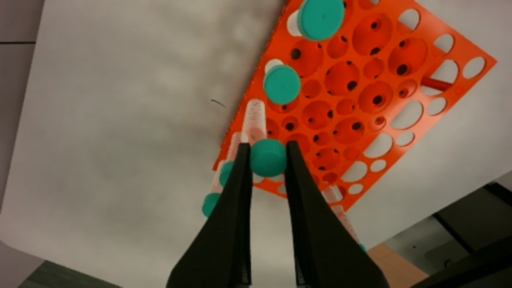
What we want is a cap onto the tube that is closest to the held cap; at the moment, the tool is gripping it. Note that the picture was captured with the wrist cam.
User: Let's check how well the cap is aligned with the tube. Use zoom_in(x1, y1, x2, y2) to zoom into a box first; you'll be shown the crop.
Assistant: zoom_in(220, 100, 320, 200)
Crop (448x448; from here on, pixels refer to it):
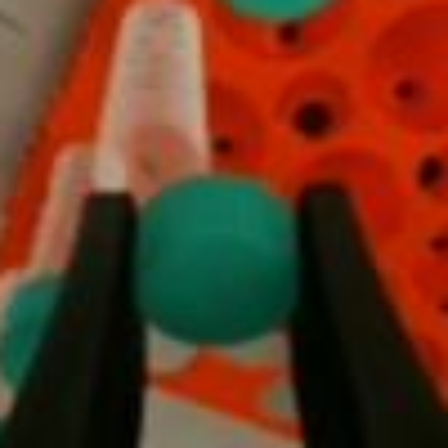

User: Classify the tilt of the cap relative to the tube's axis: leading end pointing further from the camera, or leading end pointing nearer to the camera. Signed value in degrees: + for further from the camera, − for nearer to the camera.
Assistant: -10

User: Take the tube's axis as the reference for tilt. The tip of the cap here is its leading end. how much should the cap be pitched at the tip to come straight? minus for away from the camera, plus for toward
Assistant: -10°

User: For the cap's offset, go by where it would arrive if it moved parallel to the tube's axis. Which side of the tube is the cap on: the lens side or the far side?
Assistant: the far side

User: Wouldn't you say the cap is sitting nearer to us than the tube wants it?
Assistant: No
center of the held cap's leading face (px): (214, 236)
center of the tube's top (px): (150, 173)
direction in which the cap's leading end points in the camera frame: [0.02, -0.63, 0.78]
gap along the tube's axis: 14.3 mm
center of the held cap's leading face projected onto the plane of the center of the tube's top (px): (210, 184)
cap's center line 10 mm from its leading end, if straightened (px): (217, 280)
